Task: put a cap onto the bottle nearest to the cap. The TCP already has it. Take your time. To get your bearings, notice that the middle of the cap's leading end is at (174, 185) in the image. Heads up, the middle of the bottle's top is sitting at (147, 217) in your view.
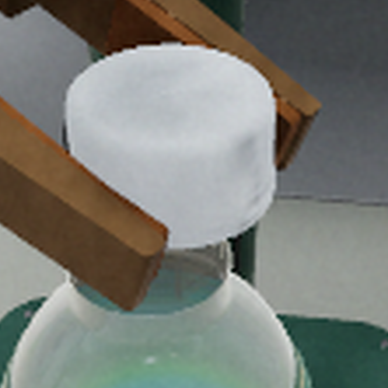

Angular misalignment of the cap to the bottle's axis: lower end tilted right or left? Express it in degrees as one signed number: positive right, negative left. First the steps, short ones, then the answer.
Lower end at (174, 185)
10 mm back along its center line: (172, 129)
If it were straight, that would be at (172, 129)
The difference has a component of 0.8 px left
At about 6.98 px/mm, that's 0.8 / 6.98 = 0.1 mm
Its tail end leans asin(0.1 / 10) = 1° that way, so its lower end points right
=> 1
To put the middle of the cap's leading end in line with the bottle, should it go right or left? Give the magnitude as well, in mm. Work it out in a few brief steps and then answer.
Lower end at (174, 185), bottle at (147, 217)
Gap along the axis ≈ 6.3 mm
Pushed straight on, it lands at (175, 217)
Its miss has a component of 28.4 px right
Scale that way ≈ 6.44 px/mm
Offset = 28.4 / 6.44 = 4.4 mm
=> left, 4.4 mm
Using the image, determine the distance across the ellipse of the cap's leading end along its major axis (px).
202 px
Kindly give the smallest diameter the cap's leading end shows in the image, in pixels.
124 px
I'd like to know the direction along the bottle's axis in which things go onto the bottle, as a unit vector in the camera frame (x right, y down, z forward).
[-0.05, 0.71, 0.70]
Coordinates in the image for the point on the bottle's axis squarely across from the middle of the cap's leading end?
(145, 185)
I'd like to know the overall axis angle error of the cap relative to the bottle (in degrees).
1°
